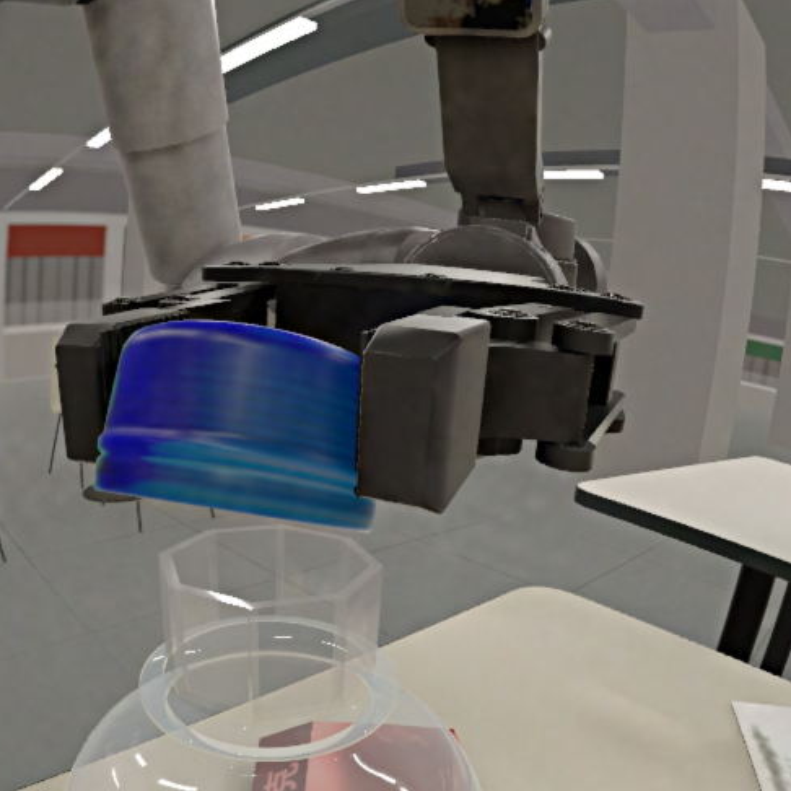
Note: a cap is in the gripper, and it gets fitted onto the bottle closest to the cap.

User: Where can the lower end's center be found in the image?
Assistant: (231, 511)
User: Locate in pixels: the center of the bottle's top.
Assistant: (268, 559)
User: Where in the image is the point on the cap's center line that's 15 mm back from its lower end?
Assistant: (255, 378)
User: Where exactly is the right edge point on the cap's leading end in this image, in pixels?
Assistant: (369, 533)
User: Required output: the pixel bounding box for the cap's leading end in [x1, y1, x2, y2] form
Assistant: [91, 489, 370, 533]
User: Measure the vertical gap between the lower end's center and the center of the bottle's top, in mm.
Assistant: 5.9 mm
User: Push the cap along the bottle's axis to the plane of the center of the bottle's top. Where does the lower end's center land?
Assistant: (232, 560)
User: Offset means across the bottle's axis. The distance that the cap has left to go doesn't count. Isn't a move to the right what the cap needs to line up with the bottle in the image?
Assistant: Yes
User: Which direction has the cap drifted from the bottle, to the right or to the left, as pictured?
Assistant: It has drifted to the left.
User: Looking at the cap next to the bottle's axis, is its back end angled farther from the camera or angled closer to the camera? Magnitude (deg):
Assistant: farther, 16.9°
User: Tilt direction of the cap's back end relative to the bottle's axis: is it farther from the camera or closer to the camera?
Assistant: farther
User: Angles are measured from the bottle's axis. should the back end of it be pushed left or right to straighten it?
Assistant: left
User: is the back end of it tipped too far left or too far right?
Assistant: right
